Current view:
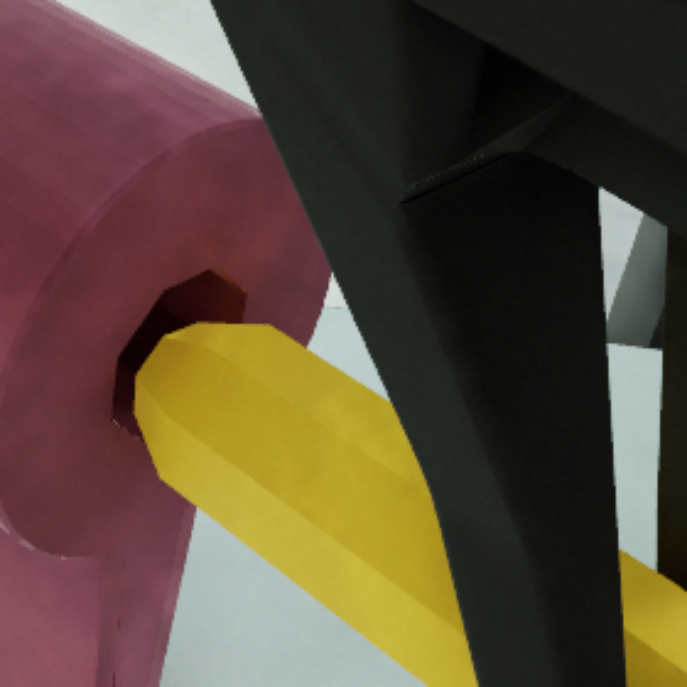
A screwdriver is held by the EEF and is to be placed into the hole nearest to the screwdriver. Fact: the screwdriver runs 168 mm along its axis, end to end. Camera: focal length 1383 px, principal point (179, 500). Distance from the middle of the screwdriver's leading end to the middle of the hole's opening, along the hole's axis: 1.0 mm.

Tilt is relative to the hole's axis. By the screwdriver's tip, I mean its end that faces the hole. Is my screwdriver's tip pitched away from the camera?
Yes.
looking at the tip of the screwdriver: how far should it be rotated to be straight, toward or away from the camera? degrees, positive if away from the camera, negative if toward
-7°
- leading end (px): (176, 375)
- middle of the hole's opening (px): (180, 355)
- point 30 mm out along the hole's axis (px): (412, 511)
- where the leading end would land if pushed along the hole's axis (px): (169, 371)
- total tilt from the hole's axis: 7°
